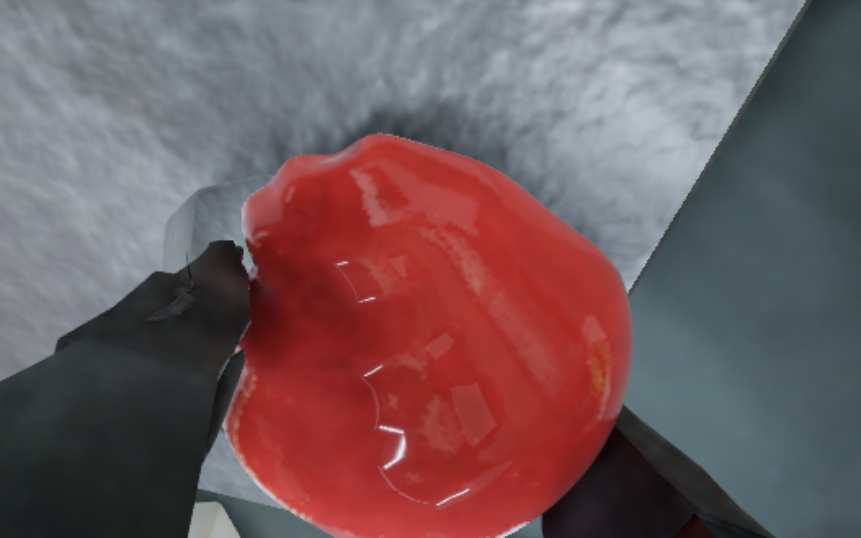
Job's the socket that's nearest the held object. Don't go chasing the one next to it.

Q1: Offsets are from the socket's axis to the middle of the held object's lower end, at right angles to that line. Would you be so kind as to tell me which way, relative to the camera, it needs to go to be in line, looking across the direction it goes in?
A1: Away from the camera

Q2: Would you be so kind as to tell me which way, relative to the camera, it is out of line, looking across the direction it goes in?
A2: Toward the camera

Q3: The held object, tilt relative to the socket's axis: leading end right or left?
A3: left

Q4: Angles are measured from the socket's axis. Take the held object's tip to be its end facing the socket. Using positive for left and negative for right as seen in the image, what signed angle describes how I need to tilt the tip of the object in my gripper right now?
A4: -7°

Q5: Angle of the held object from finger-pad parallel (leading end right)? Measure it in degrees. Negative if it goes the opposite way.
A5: 0

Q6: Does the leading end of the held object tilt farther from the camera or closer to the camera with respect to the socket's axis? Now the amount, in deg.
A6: 4° closer

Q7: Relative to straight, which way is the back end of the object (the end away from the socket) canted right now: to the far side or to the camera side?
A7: Far side
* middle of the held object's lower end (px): [404, 324]
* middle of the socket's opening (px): [300, 337]
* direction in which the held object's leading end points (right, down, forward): [-0.01, -0.70, 0.71]
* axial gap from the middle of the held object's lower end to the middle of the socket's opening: 14 mm
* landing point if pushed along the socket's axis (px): [411, 264]
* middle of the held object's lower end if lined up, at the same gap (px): [282, 399]
